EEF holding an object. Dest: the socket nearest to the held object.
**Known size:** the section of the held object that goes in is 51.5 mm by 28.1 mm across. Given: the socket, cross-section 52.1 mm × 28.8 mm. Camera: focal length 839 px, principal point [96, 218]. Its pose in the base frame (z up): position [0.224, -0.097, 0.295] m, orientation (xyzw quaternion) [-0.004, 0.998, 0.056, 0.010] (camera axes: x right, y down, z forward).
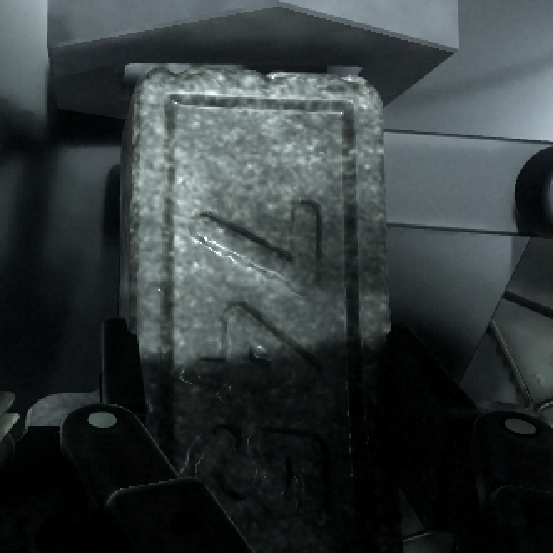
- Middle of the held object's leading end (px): [243, 88]
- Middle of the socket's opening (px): [233, 84]
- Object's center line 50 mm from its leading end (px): [247, 319]
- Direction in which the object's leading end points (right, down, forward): [0.02, -0.98, 0.22]
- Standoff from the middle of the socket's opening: 4.1 mm
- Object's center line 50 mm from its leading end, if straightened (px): [245, 321]
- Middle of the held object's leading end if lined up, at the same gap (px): [233, 101]
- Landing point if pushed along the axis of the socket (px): [243, 69]

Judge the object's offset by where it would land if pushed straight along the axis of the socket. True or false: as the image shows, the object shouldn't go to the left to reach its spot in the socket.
False

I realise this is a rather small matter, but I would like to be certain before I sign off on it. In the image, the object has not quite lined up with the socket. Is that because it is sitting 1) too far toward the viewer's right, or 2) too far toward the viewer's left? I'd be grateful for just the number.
1

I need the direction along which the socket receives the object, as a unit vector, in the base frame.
[0.00, -0.97, -0.24]

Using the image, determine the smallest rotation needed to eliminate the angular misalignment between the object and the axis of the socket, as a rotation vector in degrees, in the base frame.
[-5, 0, 0]

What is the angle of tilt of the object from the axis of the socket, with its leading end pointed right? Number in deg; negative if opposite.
0

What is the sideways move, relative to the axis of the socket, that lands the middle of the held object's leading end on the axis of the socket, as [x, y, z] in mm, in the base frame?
[0.5, 2.6, -10.6]

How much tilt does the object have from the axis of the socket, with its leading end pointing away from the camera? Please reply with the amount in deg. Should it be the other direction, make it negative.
5

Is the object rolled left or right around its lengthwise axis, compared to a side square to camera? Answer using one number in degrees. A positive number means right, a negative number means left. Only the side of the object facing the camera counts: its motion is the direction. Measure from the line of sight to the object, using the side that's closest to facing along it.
12

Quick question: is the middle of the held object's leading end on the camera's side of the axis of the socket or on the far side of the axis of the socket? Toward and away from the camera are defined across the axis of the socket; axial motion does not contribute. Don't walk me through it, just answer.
Camera's side

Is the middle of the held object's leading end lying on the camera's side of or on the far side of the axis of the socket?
Camera's side
